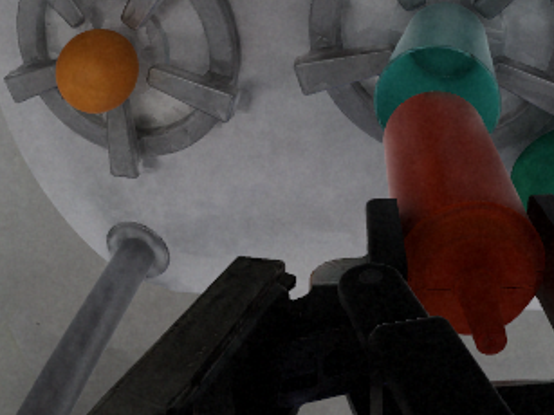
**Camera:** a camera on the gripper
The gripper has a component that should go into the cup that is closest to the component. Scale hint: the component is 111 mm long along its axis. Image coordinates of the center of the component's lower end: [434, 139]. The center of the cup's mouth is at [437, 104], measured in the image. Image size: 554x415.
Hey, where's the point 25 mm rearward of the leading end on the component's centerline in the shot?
[442, 168]
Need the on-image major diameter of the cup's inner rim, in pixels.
122
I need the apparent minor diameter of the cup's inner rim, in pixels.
108
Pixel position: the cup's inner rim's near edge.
[444, 48]
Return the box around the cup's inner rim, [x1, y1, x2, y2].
[376, 47, 498, 157]
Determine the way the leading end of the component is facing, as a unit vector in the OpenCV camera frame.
[-0.01, -0.42, 0.91]
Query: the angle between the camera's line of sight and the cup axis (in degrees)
27
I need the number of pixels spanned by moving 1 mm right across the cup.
2.6
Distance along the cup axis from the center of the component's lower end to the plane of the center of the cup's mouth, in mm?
30.9 mm
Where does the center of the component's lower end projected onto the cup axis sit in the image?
[431, 145]
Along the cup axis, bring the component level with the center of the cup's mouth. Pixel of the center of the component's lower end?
[439, 99]
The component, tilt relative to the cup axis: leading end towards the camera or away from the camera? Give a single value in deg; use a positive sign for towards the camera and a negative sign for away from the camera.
-10
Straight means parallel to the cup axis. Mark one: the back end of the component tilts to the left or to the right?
right
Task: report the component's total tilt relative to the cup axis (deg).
13
